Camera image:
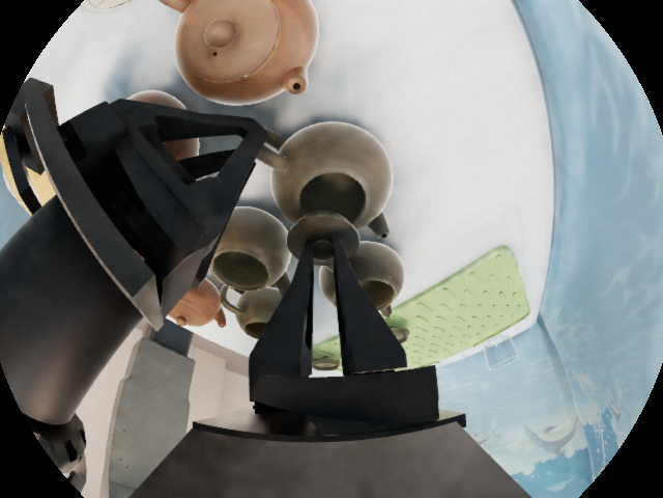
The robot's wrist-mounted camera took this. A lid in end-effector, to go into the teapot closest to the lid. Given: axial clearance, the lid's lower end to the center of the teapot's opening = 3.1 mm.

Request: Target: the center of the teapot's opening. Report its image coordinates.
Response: [332, 202]

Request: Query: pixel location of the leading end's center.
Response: [322, 231]

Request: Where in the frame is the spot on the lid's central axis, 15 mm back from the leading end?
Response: [322, 249]

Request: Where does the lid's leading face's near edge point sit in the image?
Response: [321, 209]

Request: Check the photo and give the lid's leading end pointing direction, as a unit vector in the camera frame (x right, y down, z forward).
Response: [-0.03, -0.76, 0.65]

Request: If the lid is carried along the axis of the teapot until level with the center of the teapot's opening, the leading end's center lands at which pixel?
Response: [322, 228]

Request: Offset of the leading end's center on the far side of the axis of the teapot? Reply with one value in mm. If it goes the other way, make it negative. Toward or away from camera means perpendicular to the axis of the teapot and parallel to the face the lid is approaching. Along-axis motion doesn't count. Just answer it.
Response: 19.7

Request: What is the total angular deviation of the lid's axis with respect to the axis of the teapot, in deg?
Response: 5
